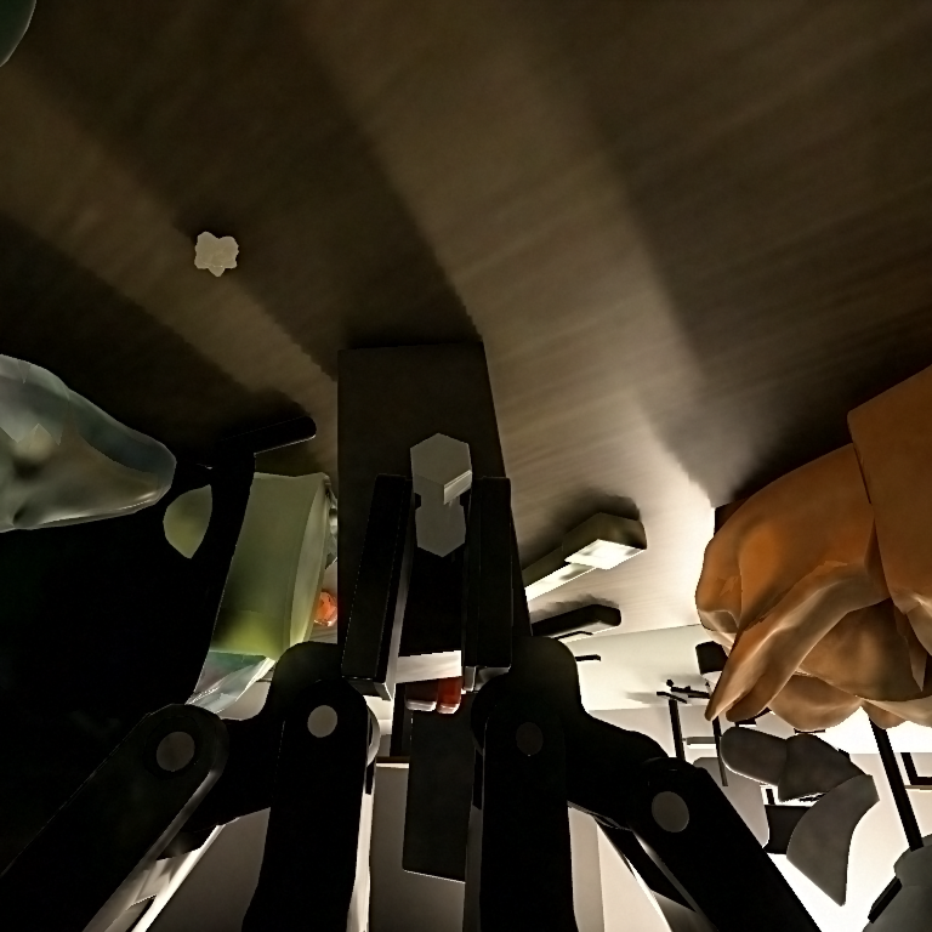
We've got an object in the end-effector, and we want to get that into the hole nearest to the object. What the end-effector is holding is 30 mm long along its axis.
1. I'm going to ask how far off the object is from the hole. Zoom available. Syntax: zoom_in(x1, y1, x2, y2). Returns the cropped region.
zoom_in(350, 440, 550, 640)
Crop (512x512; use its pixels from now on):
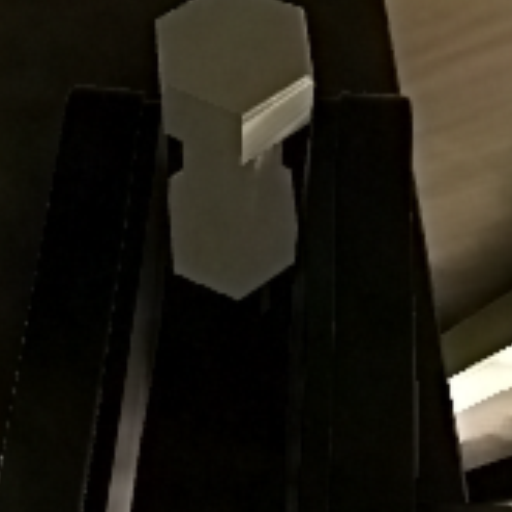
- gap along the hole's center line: 1 mm
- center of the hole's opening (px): [202, 278]
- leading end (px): [231, 238]
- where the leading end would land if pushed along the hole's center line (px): [231, 243]

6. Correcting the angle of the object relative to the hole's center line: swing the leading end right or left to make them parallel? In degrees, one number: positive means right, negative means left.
+0.6

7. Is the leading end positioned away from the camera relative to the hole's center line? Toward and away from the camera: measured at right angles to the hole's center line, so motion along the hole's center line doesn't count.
yes

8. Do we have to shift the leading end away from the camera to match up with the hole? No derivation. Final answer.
no

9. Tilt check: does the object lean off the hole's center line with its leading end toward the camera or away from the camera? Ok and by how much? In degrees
2.4 deg toward

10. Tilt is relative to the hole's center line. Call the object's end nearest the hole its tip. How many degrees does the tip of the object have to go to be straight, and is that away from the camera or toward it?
2.4°, away from the camera
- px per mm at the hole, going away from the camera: 11.2
